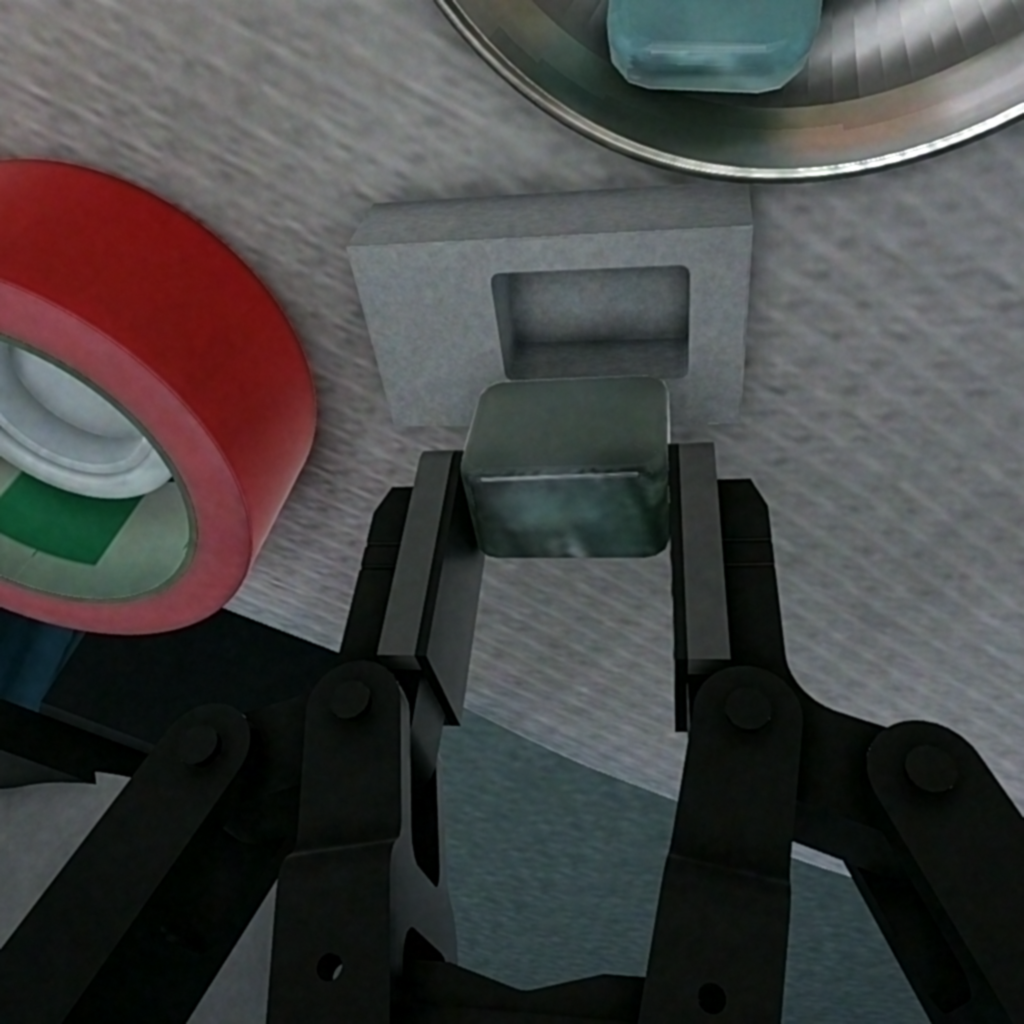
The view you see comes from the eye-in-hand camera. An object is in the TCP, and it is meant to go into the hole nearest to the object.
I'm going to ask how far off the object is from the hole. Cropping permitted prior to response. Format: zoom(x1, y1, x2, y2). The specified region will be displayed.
zoom(400, 240, 800, 640)
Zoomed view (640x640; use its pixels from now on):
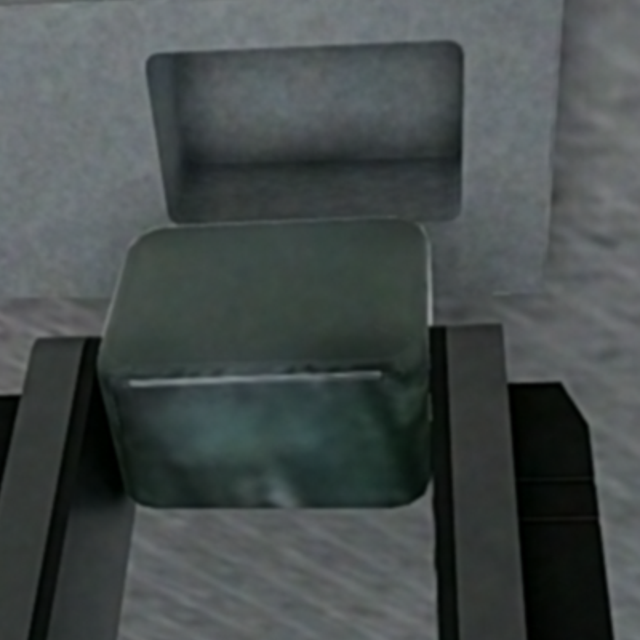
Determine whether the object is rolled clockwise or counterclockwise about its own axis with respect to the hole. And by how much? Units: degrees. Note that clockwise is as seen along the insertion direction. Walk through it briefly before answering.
Across its leading end, its midline runs from [153, 292] to [421, 282]
Matched to the hole, that would run from [153, 289] to [421, 285]
So it's rolled about 1° counterclockwise
Answer: Counterclockwise, 1°
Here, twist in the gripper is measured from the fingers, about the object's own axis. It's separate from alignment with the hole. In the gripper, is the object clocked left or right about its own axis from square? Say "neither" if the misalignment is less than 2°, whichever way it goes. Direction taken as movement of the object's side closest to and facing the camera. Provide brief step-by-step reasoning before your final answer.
Across its leading end, its midline runs from [153, 292] to [421, 282]
Square in the fingers, that would run from [153, 290] to [421, 284]
So it's rolled about 1° left
Answer: neither
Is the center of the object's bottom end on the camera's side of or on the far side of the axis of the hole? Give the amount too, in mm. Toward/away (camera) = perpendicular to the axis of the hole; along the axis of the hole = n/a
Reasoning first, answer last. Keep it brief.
Leading end at [285, 287], hole at [306, 139]
Gap along the axis ≈ 26.6 mm
Pushed straight in, it lands at [306, 155]
Its miss has a component of 15.7 px away from the camera
Scale that way ≈ 7.26 px/mm
Offset = 15.7 / 7.26 = 2.2 mm
Answer: Far side, 2.2 mm
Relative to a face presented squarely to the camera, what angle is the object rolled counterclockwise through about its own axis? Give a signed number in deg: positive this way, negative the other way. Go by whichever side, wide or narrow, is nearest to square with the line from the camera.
12
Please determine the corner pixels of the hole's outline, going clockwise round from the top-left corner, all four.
[142, 53], [464, 39], [461, 221], [169, 227]
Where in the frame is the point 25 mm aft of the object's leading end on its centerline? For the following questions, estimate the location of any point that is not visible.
[262, 445]
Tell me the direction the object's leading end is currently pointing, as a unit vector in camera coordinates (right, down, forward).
[0.14, -0.67, 0.73]
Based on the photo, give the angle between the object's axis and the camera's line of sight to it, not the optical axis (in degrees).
37°
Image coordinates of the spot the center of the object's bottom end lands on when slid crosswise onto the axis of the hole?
[284, 270]
